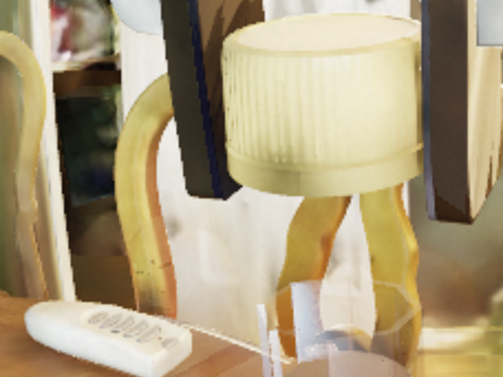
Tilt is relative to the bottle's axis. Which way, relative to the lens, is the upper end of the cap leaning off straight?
Toward the lens
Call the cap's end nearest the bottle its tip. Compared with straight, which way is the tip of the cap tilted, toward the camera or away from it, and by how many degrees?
Away from the camera, 5°
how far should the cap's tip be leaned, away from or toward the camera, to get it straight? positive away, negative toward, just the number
-5°
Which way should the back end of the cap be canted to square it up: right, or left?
It should be canted right.
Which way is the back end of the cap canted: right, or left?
It's canted left.
